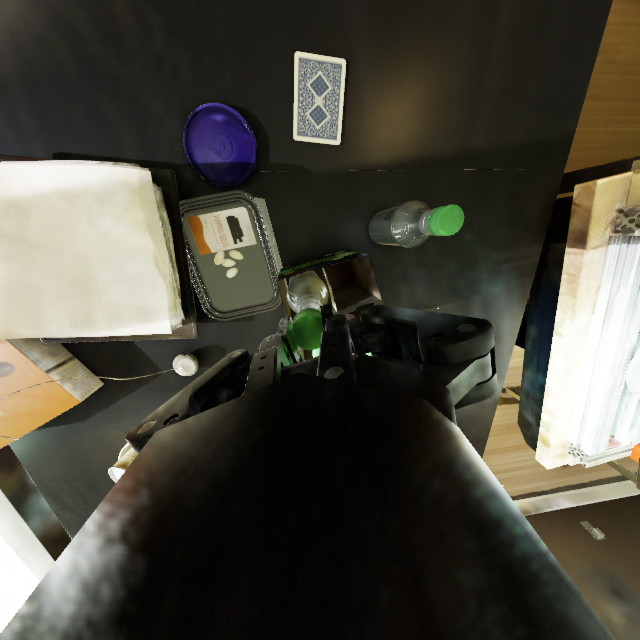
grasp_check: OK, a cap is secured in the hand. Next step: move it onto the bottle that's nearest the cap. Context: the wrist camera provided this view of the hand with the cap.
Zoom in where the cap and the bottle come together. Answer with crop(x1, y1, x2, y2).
crop(250, 260, 350, 360)
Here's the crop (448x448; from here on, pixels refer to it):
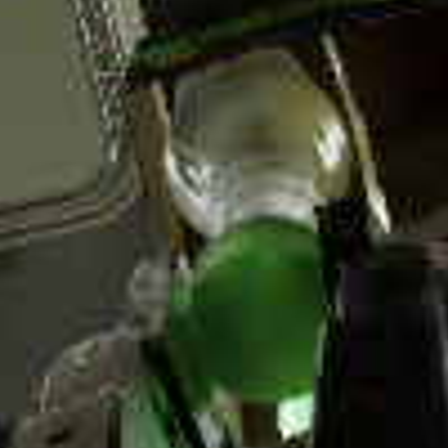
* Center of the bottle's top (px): [278, 237]
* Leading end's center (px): [268, 287]
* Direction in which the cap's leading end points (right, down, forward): [-0.06, -0.35, 0.94]
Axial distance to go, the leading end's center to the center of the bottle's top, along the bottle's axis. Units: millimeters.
Hard to tell at this size: roughly 39 to 61 mm. A closer look would help.
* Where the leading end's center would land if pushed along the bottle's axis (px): [252, 206]
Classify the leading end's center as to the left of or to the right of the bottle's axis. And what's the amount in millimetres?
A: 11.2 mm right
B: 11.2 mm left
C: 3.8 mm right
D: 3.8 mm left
D
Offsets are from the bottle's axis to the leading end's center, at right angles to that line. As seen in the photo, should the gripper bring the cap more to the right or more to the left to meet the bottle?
It should bring it more to the right.
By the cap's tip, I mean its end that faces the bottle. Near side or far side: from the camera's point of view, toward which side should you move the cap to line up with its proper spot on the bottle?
Far side
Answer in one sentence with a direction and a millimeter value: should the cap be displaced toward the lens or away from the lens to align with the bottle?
It should be displaced 7.7 mm away from the lens.
